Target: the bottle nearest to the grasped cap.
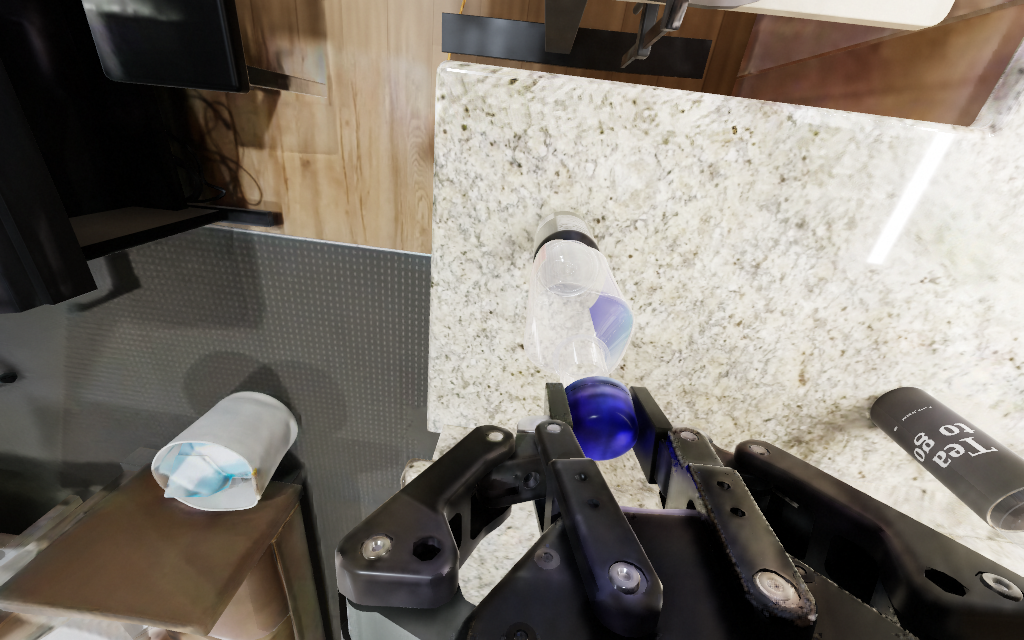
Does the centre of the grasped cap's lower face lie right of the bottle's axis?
Yes
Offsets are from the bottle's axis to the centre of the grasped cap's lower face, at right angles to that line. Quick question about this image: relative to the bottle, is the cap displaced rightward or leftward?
It's displaced rightward.
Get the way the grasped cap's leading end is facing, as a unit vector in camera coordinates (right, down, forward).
[0.04, -0.57, 0.82]
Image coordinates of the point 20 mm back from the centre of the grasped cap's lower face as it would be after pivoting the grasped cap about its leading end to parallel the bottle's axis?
x=600, y=435
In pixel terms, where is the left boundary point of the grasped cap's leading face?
x=558, y=406
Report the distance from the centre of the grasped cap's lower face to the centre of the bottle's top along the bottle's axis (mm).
34.1 mm
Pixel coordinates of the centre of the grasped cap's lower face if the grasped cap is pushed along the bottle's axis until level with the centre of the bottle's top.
x=586, y=359
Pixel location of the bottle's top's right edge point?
x=609, y=377
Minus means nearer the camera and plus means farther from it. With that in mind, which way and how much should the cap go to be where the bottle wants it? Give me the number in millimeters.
+12.4 mm
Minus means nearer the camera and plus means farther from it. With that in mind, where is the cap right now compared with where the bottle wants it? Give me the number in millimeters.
-12.4 mm
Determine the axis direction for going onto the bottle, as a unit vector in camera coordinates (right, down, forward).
[0.07, -0.44, 0.90]
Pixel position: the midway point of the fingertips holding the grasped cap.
x=592, y=405
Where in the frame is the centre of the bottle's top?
x=584, y=380
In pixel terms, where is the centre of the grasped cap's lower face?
x=594, y=402
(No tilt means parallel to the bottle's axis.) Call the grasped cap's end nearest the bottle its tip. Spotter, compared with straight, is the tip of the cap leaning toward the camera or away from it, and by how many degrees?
Toward the camera, 9°
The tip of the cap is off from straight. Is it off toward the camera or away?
toward
